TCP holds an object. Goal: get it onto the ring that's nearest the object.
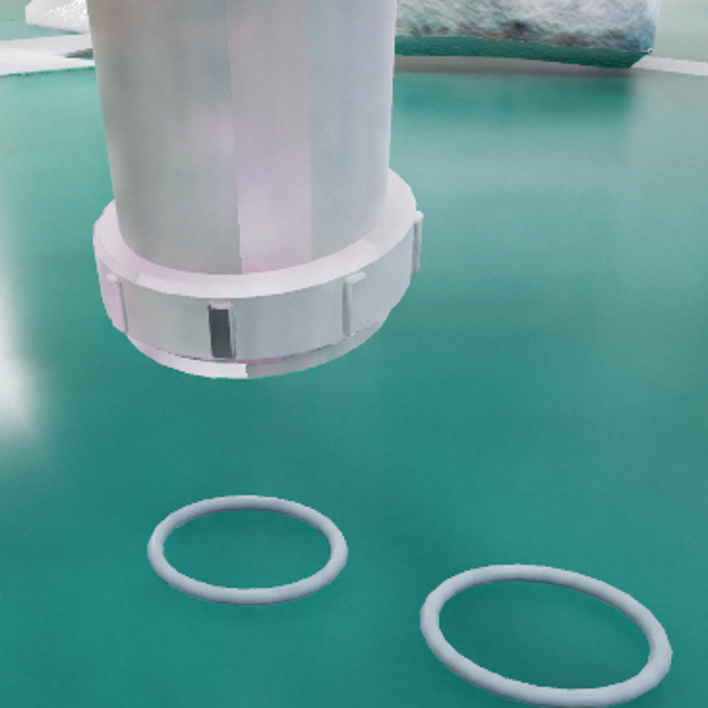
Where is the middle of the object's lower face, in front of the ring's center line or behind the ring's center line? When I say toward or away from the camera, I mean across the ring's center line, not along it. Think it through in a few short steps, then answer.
Bottom at (254, 307), ring at (246, 541)
Gap along the axis ≈ 31.3 mm
Pushed straight on, it lands at (250, 570)
Its miss has a component of 28.8 px toward the viewer
Scale that way ≈ 4.4 px/mm
Offset = 28.8 / 4.4 = 6.5 mm
Answer: in front
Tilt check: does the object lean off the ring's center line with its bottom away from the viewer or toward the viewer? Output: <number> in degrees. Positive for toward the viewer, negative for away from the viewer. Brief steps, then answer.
If it were straight, the object would be seen about 72° from end-on
It's seen about 59° from end-on
Its tail end leans 72 - 59 = 13° toward the viewer, so its bottom points away from the viewer
Answer: -13
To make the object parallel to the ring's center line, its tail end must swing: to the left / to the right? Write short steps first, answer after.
Bottom at (254, 307)
20 mm back along its center line: (244, 104)
If it were straight, that would be at (258, 90)
The difference has a component of 13.5 px to the left
At about 11.45 px/mm, that's 13.5 / 11.45 = 1.2 mm
Its tail end leans asin(1.2 / 20) = 3° that way, so its bottom points to the right
Answer: right
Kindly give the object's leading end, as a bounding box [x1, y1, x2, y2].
[123, 243, 391, 383]
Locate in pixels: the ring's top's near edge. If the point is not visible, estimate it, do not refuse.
(245, 597)
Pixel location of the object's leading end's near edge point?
(255, 383)
